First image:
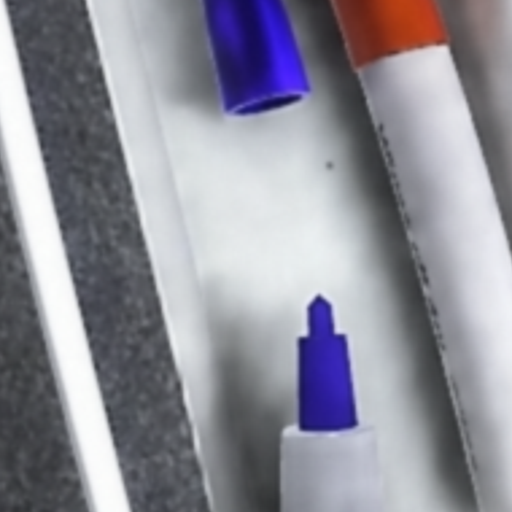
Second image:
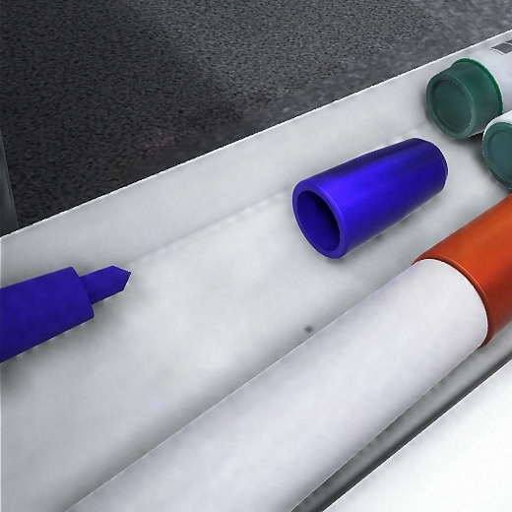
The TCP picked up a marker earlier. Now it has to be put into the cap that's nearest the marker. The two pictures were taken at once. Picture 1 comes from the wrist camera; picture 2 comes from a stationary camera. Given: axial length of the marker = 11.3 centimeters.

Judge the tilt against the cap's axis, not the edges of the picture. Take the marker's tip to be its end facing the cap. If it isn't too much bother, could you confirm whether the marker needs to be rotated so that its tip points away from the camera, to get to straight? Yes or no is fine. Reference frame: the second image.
Yes
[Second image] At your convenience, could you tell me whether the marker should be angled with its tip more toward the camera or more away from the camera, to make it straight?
Away
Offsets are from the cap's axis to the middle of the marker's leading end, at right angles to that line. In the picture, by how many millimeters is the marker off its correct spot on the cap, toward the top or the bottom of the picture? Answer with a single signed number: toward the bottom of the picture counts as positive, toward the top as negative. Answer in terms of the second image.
-6 mm
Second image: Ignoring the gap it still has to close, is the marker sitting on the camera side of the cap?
Yes
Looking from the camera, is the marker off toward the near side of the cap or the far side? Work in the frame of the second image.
Near side
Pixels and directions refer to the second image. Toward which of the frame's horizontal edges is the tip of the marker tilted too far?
Toward the bottom edge
